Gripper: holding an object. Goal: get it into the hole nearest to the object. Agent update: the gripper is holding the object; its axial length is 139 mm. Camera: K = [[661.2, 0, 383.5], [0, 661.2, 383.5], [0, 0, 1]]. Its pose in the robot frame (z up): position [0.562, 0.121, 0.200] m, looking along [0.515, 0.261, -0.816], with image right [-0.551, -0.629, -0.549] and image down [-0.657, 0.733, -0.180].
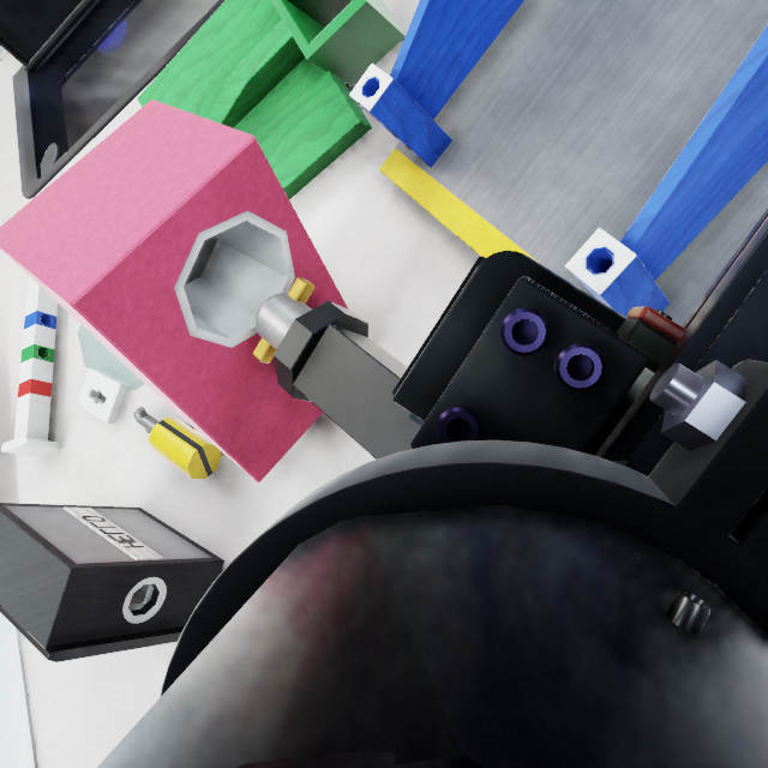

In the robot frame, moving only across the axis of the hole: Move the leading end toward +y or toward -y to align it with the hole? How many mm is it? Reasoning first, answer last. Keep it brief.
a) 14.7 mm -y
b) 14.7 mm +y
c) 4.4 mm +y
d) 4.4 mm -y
Move toward the bottom of the picture ≈ -2.7 mm, along [-0.28, 0.95, 0.11]
Move away from the viewer ≈ -16.3 mm, along [-0.03, 0.11, -0.99]
y: -2.7 × 0.95 + -16.3 × 0.11 = -4.4 mm
Answer: d

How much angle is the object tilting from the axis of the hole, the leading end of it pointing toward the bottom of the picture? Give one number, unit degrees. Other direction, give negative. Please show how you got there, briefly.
Leading end at (274, 313)
50 mm back along its center line: (386, 405)
If it were straight, that would be at (391, 383)
The difference has a component of 22.2 px toward the bottom of the picture
At about 3.78 px/mm, that's 22.2 / 3.78 = 5.9 mm
Its tail end leans asin(5.9 / 50) = 7° that way, so its leading end points toward the top of the picture
Answer: -7

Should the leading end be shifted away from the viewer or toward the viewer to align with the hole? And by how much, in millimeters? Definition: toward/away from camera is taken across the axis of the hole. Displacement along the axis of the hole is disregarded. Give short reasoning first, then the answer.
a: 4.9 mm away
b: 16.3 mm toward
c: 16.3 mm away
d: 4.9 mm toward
Leading end at (274, 313), hole at (239, 282)
Gap along the axis ≈ 1.8 mm
Pushed straight in, it lands at (271, 311)
Its miss has a component of 42.0 px away from the viewer
Scale that way ≈ 2.57 px/mm
Offset = 42.0 / 2.57 = 16.3 mm
Answer: b

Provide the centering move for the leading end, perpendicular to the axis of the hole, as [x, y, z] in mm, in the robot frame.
[1.3, -4.3, 15.9]

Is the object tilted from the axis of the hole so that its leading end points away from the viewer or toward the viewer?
toward

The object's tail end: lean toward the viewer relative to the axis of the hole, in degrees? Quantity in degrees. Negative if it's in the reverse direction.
-5
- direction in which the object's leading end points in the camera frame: [-0.68, -0.54, 0.49]
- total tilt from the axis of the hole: 8°
